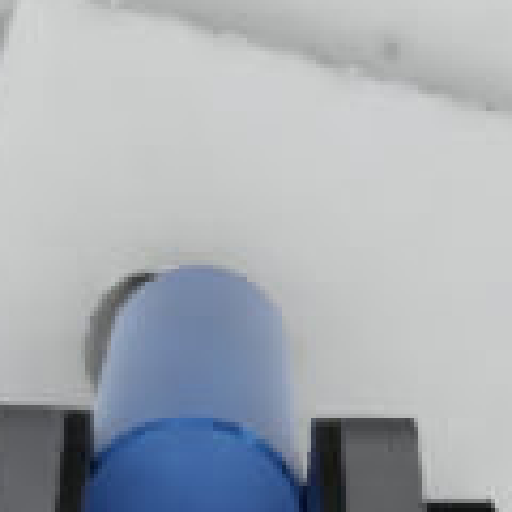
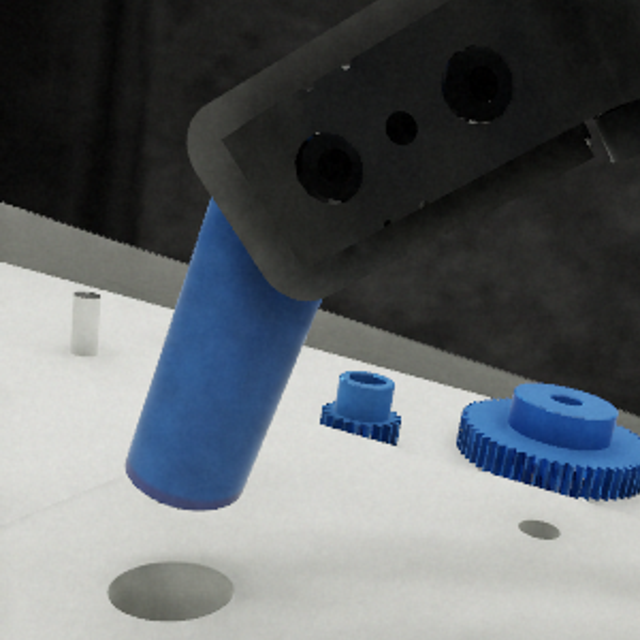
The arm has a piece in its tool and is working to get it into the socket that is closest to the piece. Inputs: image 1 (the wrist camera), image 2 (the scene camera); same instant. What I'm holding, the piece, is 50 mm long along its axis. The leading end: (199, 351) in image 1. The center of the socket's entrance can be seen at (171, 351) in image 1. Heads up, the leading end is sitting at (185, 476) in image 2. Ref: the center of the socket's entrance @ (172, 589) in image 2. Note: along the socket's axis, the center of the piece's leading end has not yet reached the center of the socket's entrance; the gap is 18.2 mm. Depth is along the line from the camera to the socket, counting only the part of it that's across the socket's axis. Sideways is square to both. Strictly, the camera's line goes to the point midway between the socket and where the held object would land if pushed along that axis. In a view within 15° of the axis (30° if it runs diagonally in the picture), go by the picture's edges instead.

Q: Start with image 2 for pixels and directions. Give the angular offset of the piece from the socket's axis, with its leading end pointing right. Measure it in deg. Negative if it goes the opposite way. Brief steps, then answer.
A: Leading end at (185, 476)
30 mm back along its center line: (252, 296)
If it were straight, that would be at (205, 269)
The difference has a component of 48.0 px right
At about 8.32 px/mm, that's 48.0 / 8.32 = 5.8 mm
Its tail end leans asin(5.8 / 30) = 11° that way, so its leading end points left
=> -11

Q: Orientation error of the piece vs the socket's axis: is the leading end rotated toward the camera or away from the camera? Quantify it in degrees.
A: away, 13 degrees
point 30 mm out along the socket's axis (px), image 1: (217, 347)
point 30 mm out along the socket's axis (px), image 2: (191, 399)
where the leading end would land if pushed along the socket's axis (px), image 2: (174, 588)
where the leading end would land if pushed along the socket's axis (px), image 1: (173, 353)
